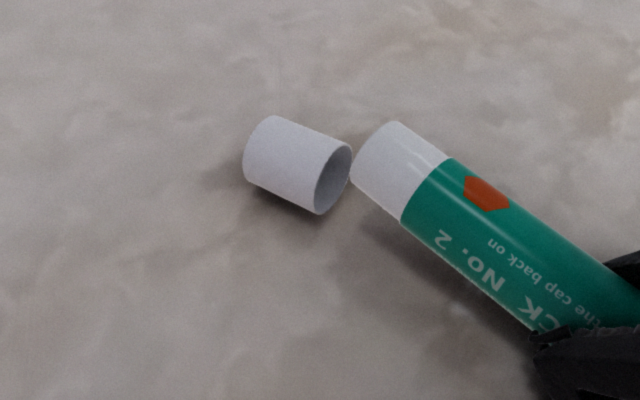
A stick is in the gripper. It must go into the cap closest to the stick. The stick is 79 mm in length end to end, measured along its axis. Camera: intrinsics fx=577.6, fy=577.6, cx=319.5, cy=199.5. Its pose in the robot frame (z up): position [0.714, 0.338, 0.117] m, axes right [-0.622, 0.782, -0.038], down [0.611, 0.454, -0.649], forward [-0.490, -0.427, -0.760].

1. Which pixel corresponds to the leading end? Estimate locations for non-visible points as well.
[374, 152]
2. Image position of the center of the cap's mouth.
[333, 179]
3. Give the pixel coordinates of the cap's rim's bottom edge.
[319, 213]
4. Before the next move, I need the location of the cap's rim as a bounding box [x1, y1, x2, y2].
[313, 145, 351, 212]
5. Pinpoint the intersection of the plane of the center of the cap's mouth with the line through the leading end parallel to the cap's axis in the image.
[339, 137]
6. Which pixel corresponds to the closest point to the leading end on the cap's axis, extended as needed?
[366, 194]
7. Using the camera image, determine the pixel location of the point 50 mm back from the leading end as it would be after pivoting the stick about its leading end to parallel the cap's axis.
[592, 241]
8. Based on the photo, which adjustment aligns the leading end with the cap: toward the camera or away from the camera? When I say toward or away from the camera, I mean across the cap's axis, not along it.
away
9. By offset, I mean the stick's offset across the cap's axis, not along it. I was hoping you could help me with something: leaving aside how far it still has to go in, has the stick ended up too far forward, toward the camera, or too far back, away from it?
forward
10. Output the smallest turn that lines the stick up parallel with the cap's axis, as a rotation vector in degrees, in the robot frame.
[7, 1, 12]
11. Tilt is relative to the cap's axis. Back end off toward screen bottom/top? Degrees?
Toward screen bottom, 14°
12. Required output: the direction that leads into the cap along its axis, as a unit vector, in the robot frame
[0.10, -0.99, 0.00]
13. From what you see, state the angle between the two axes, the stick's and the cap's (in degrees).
14°
